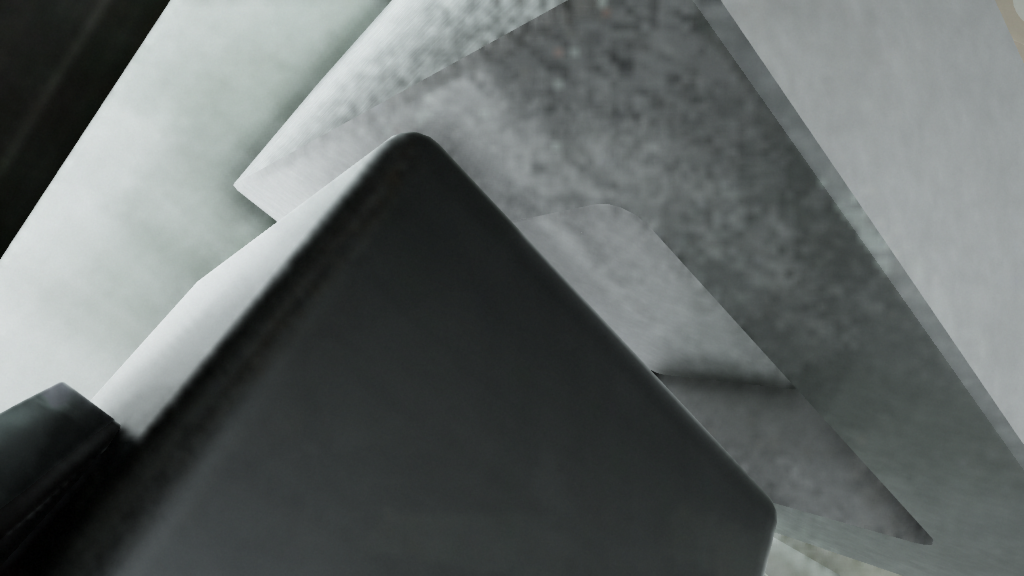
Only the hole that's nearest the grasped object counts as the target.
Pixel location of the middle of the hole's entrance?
[613, 382]
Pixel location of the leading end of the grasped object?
[467, 374]
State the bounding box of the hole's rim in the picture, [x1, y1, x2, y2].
[346, 202, 951, 559]
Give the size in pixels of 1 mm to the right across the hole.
6.3
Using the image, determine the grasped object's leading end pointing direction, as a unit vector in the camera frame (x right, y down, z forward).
[0.41, -0.75, 0.53]
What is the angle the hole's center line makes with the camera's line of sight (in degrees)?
73
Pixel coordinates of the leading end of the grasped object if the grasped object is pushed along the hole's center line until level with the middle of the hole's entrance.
[504, 314]
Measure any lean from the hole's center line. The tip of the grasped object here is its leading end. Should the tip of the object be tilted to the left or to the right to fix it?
The tip should be tilted to the right.
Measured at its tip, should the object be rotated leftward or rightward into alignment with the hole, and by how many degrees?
Rightward, 4°
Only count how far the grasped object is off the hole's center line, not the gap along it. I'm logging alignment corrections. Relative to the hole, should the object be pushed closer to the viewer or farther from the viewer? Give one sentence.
It should be pushed farther from the viewer.
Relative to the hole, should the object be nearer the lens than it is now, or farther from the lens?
Farther
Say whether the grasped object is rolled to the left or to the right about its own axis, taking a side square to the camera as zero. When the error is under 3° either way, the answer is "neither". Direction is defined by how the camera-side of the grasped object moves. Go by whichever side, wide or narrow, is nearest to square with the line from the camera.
right
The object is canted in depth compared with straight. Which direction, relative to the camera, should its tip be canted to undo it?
Toward the camera
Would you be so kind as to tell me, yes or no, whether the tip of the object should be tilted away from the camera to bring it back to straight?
No
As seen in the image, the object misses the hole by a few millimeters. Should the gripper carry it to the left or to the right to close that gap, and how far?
To the right, 21 mm
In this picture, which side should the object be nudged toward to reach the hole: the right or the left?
It should be nudged toward the right.
